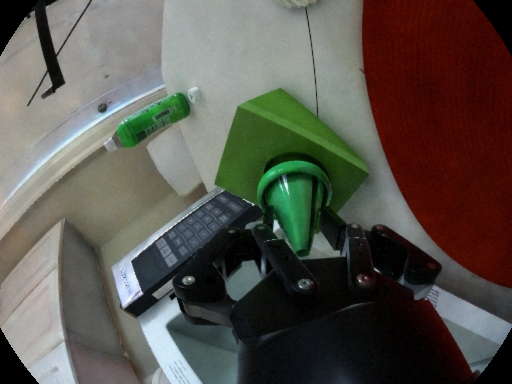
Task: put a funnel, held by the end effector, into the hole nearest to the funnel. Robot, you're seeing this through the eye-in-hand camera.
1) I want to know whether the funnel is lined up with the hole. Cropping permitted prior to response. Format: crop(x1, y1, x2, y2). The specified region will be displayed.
crop(180, 110, 360, 290)
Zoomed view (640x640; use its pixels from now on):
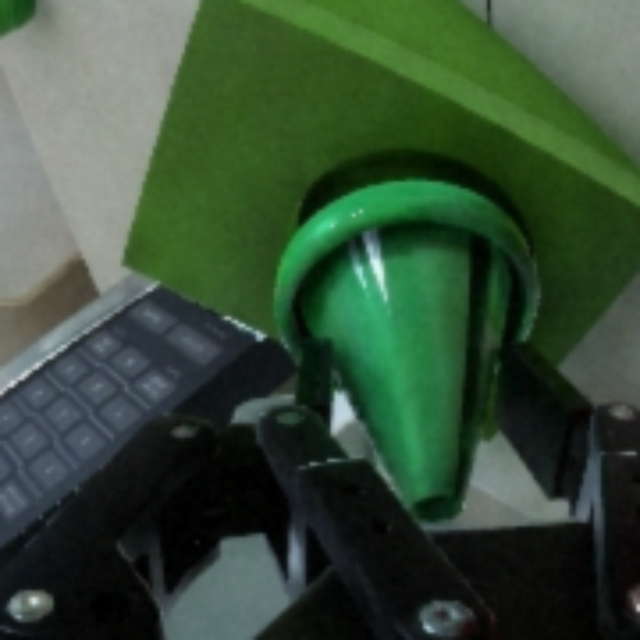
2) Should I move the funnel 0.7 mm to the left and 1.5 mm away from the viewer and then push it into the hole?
Not yet. That move goes the wrong way. Swing the funnel's rear end 14 deg to the left and 2 deg toward the viewer, pivoting on its leading end. Shift the funnel 0.7 mm to the left and 1.5 mm toward the viewer. Then slide it straight in.
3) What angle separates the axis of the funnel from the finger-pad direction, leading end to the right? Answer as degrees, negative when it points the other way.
0
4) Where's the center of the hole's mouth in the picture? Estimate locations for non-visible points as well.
x=409, y=265
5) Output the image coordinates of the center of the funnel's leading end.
x=405, y=290
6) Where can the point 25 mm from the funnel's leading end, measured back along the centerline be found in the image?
x=415, y=356
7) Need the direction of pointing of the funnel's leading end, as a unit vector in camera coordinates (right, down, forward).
[0.04, -0.64, 0.76]
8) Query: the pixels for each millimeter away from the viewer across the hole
3.0
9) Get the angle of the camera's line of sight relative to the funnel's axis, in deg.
41
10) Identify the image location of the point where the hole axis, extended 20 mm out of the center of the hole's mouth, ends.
x=398, y=307
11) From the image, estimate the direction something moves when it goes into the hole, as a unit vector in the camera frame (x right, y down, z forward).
[0.29, -0.57, 0.77]
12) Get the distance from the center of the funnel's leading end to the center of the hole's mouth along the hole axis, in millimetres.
10.4
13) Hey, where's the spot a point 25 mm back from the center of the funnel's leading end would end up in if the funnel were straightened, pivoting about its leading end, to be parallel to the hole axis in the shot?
x=391, y=349
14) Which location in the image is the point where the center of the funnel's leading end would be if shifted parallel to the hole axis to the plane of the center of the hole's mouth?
x=410, y=269
